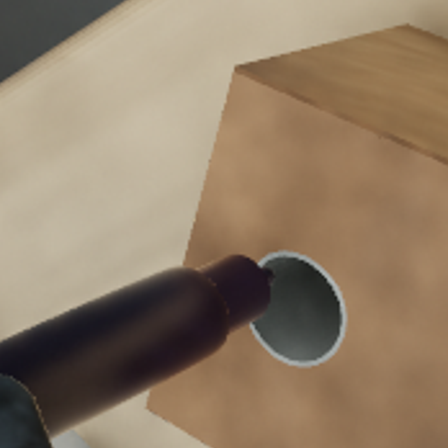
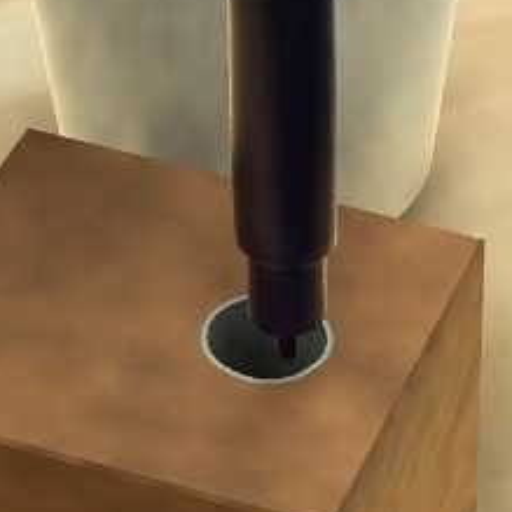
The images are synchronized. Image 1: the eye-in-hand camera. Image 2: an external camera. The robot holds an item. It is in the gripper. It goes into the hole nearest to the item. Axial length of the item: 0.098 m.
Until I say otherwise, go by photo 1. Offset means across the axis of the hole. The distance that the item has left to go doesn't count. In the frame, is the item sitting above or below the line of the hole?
Above

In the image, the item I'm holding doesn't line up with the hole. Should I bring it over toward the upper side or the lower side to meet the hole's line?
lower

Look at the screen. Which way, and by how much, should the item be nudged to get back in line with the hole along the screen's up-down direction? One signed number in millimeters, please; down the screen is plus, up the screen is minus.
+5.7 mm
